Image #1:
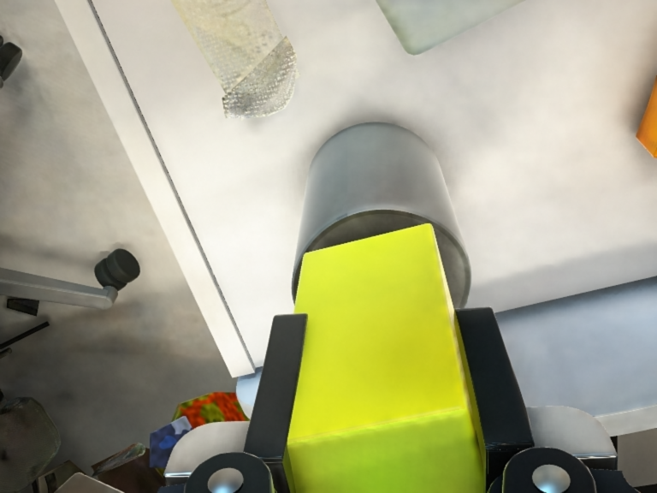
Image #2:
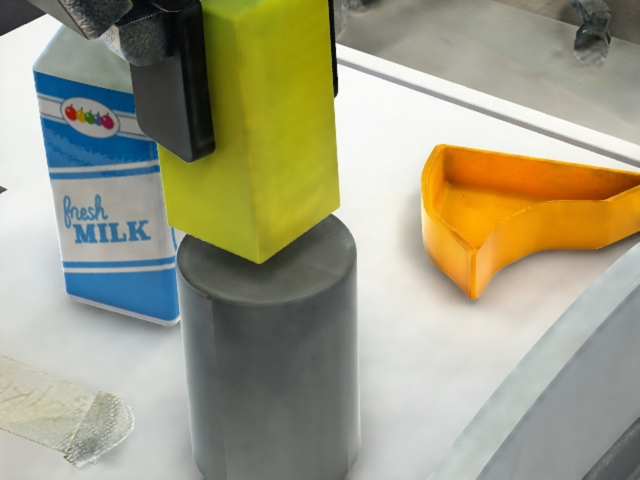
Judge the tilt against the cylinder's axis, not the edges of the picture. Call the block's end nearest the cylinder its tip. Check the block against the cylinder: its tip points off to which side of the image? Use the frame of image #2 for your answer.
Right
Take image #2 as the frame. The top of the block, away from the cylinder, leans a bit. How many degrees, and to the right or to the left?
2° to the left
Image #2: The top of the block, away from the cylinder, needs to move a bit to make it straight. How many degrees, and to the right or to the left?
2° to the right
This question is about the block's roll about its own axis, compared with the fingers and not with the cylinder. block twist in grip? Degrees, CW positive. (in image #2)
-11°
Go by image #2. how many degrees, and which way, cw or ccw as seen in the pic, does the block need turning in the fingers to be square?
11° cw
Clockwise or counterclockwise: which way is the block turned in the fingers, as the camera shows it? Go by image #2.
counterclockwise
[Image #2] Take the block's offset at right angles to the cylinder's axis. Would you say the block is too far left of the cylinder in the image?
Yes
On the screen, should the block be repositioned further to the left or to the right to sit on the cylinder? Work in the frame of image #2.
It should be repositioned further to the right.
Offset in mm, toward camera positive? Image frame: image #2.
-3 mm
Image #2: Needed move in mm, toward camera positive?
3 mm
